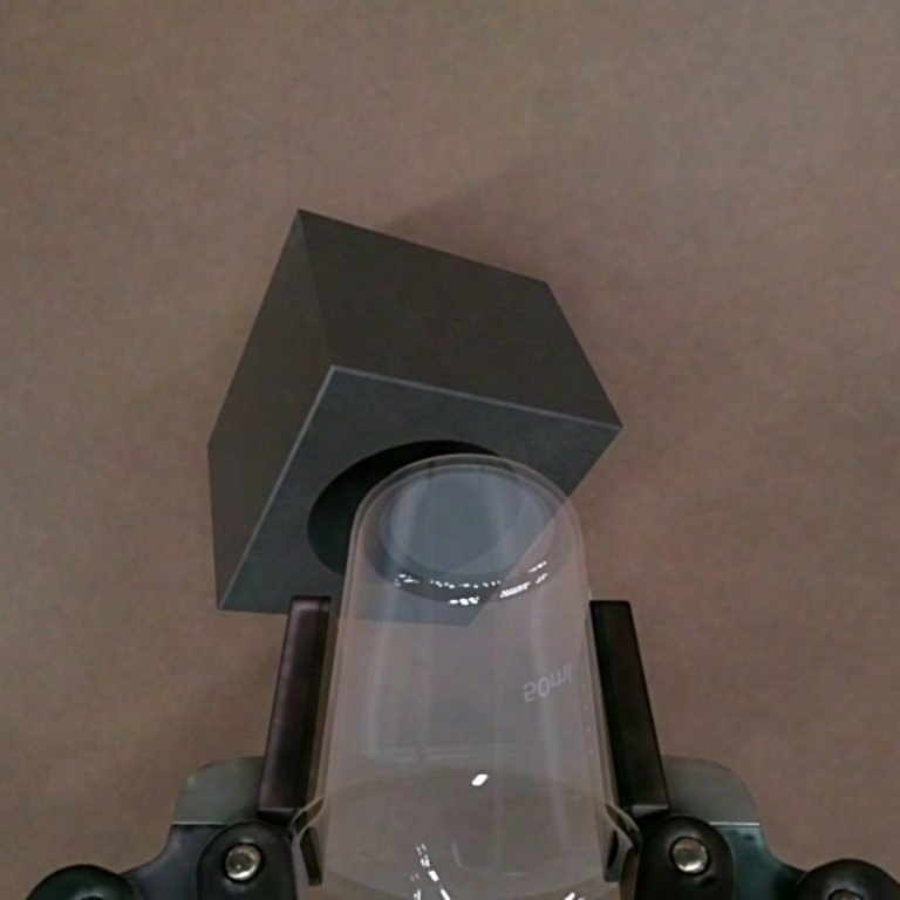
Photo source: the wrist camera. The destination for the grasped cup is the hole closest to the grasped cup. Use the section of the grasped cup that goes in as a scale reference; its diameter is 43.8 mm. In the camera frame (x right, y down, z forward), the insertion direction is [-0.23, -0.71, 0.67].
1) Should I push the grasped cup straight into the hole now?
No. Swing the grasped cup's back end 14° right and 5° away from the camera, pivoting on its leading end. Shift the grasped cup 9.4 mm left and 16.5 mm away from the camera. Then guide it straight in.
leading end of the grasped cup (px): (466, 524)
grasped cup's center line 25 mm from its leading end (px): (465, 634)
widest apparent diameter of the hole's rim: 219 px
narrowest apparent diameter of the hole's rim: 136 px
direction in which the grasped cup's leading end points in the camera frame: [0.02, -0.70, 0.72]
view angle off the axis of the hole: 52°
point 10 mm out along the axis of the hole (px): (426, 553)
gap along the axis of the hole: 18.0 mm
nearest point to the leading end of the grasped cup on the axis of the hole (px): (435, 584)
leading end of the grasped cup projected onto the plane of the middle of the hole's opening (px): (445, 458)
